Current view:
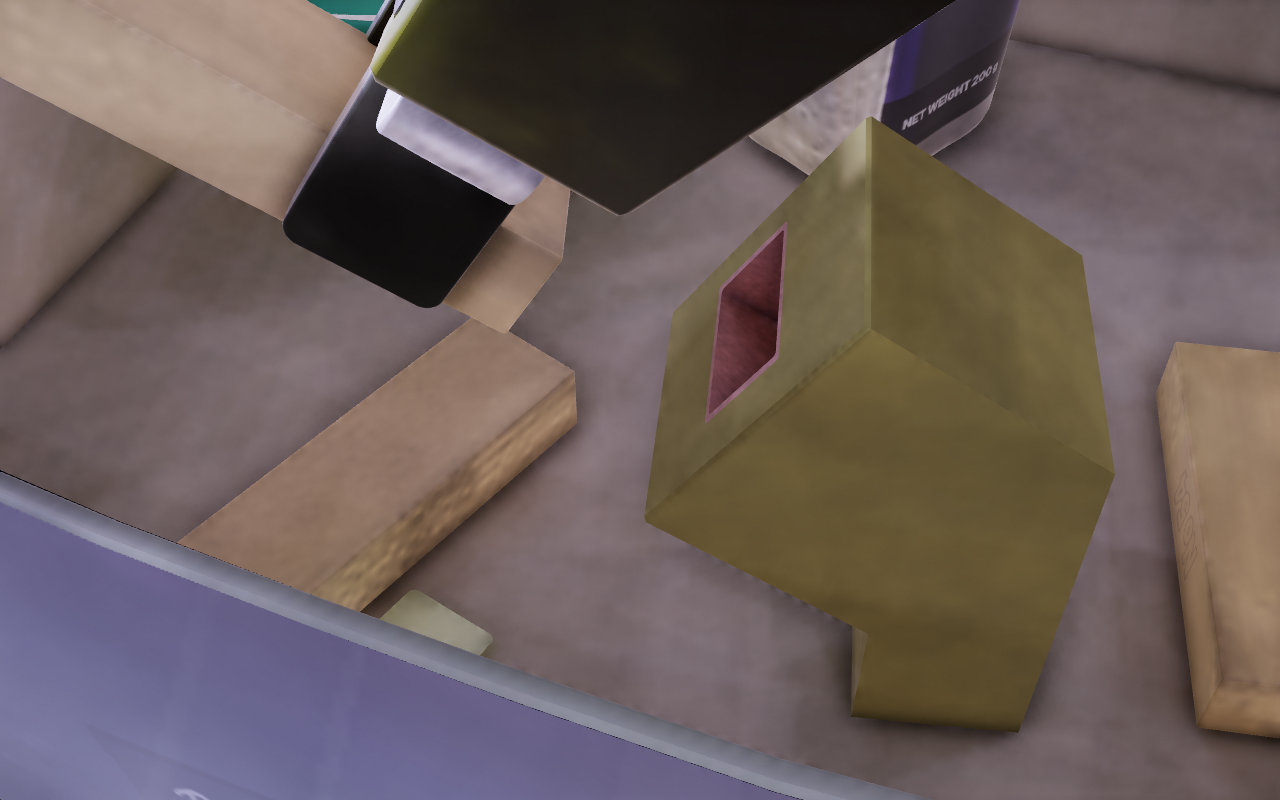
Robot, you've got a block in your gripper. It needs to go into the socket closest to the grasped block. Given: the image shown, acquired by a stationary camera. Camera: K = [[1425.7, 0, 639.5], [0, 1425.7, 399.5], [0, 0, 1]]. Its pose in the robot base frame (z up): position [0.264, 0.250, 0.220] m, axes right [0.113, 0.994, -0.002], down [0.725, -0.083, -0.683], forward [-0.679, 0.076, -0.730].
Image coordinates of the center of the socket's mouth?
(746, 320)

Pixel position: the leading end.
(541, 241)

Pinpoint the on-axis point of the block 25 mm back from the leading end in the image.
(372, 150)

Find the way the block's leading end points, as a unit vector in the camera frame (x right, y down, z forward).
[0.84, 0.43, 0.34]

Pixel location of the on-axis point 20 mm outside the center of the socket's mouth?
(629, 252)

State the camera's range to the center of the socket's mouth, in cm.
20.2 cm

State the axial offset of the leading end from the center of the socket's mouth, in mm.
32

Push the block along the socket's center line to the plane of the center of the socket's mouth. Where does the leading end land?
(734, 350)

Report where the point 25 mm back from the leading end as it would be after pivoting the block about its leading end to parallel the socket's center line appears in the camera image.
(373, 146)

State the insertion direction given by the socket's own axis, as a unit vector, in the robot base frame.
[0.19, 0.81, -0.55]

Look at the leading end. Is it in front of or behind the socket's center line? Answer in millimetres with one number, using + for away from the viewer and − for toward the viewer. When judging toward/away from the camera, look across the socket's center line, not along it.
-2

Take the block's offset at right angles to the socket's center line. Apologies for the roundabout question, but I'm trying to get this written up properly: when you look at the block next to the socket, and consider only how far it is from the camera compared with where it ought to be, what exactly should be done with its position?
Move it farther from the camera

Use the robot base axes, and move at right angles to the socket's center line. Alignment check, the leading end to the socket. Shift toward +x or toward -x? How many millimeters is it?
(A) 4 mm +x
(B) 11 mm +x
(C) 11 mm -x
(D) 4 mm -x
D

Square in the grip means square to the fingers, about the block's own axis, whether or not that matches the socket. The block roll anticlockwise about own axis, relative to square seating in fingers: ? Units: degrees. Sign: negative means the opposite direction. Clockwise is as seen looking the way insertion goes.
+6

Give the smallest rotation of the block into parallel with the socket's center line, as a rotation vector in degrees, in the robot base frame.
[-1, 0, -1]

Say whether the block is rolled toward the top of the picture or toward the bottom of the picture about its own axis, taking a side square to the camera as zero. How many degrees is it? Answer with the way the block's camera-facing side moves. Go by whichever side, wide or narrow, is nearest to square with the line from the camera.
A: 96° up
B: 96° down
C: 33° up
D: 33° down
D

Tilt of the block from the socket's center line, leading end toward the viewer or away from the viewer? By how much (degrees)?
0°

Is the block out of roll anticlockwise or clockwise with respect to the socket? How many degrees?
8° anticlockwise

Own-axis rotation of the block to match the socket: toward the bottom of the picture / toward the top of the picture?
down

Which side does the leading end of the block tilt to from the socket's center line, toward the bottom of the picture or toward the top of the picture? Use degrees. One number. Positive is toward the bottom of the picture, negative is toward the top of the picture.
-1

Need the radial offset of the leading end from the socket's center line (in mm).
5

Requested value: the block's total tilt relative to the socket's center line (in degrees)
1
